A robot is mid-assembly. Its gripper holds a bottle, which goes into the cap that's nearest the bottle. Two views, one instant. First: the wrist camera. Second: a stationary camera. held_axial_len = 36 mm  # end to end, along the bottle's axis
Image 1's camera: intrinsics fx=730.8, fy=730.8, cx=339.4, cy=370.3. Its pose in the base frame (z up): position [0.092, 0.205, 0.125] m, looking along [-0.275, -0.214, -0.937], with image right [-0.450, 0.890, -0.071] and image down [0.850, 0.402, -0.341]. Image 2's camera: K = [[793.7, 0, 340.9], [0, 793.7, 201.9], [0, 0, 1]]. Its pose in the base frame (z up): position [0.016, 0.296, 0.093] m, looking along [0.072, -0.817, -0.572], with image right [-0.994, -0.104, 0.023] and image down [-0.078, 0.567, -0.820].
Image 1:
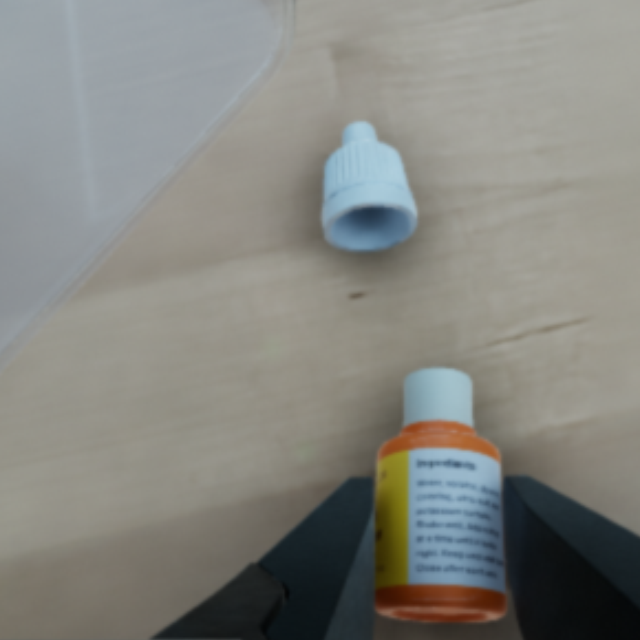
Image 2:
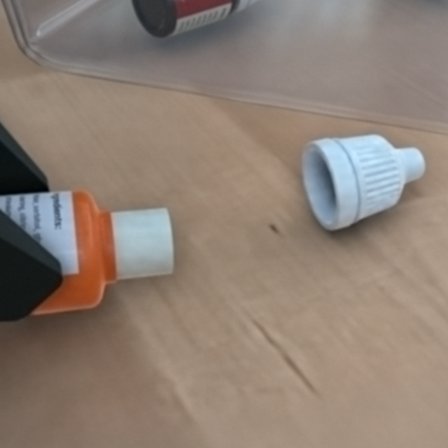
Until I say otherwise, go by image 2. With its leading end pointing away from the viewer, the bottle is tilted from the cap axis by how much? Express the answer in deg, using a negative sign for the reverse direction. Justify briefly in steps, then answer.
If it were straight, the bottle would be seen about 81° from end-on
It's seen about 84° from end-on
Its back end leans 84 - 81 = 3° away from the viewer, so its leading end points toward the viewer
So: -3
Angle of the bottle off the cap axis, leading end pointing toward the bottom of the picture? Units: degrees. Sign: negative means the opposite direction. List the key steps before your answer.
Leading end at [168, 240]
10 mm back along its center line: [105, 246]
If it were straight, that would be at [107, 256]
The difference has a component of 9.7 px toward the top of the picture
At about 6.21 px/mm, that's 9.7 / 6.21 = 1.6 mm
Its back end leans asin(1.6 / 10) = 9° that way, so its leading end points toward the bottom of the picture
So: 9
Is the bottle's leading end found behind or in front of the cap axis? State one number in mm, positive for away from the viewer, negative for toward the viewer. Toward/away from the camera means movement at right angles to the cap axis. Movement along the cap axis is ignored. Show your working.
Image 2: leading end at [168, 240], cap at [319, 186]
Image 1: leading end at [437, 382], cap at [370, 228]
Let g be the gap along the axis, d the offset away from image 2's camera, and s the offset downward in image 2
s ≈ 2.7 mm
In image 2 it looks 26.4 mm out along the axis: 0.94 g + 0.35 d = 26.4
In image 1 it looks 7.8 mm across the axis (right is positive): -0.82 d + 0.58 s = 7.8
Solving: g = 30.9 mm, d = -7.6 mm
So: -7.6
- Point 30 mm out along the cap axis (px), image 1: [389, 385]
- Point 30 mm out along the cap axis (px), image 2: [163, 225]
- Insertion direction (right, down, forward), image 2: [0.90, -0.23, 0.37]
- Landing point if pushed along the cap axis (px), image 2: [337, 197]
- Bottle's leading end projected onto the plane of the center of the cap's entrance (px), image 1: [413, 216]
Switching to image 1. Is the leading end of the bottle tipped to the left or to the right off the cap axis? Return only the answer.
Right
